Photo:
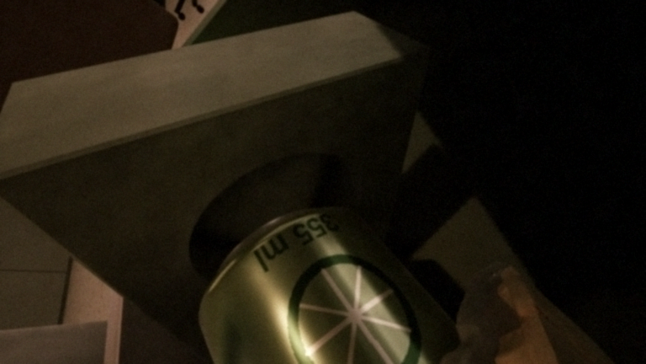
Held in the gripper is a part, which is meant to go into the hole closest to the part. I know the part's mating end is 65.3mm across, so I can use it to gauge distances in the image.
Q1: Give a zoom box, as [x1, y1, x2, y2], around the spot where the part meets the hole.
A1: [70, 34, 400, 364]
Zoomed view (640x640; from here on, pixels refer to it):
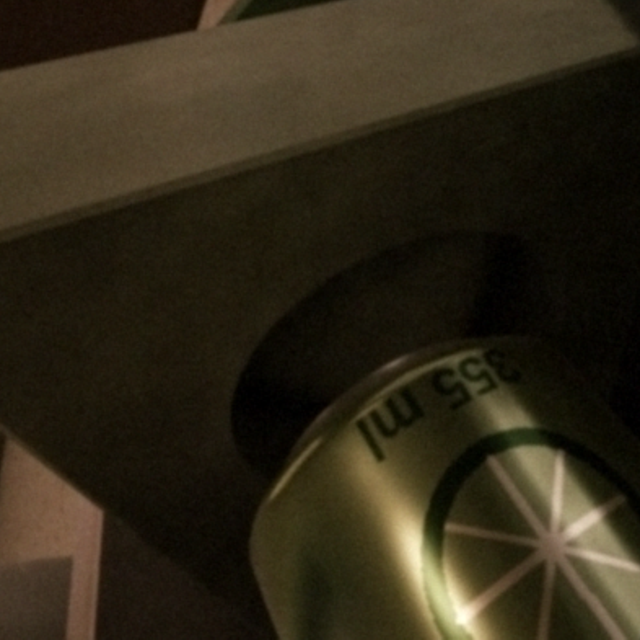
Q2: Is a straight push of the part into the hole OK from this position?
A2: No. Swing the part's rear end 4 deg to the left and 6 deg toward the viewer, pivoting on its leading end. Move the part 7.2 mm to the right and 5.6 mm toward the viewer. Then push it straight in.
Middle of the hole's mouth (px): [419, 376]
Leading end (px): [403, 426]
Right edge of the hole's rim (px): [565, 294]
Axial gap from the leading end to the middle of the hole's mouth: 4.5 mm
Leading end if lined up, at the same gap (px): [429, 393]
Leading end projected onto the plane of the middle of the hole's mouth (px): [394, 408]
